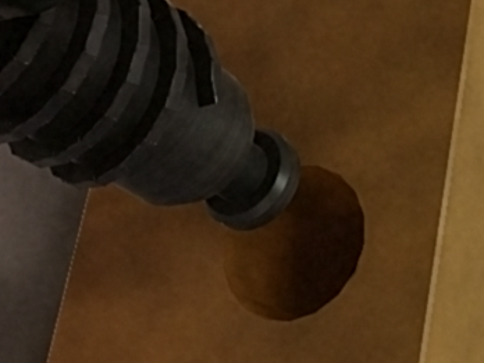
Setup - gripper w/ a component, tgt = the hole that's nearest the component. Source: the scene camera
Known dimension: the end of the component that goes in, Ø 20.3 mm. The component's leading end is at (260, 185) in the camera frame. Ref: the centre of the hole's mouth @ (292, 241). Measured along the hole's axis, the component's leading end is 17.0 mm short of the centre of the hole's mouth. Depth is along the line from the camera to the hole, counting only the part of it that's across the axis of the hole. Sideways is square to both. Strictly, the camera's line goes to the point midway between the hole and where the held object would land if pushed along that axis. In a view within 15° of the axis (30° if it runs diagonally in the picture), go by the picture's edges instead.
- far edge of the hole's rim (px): (235, 211)
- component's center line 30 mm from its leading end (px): (64, 55)
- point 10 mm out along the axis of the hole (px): (248, 219)
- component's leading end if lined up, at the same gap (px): (214, 203)
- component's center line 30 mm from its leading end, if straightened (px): (73, 82)
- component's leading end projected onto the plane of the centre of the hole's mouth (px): (334, 225)
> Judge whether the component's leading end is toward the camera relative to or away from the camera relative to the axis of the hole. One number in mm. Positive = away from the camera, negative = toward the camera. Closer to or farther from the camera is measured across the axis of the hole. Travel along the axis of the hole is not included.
-4.6
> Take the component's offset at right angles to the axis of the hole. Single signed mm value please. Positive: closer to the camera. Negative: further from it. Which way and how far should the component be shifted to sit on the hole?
-4.6
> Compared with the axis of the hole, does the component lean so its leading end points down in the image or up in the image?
down
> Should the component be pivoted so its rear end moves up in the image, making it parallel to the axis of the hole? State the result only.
no
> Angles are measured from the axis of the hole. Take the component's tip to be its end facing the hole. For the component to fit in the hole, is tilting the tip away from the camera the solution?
Yes
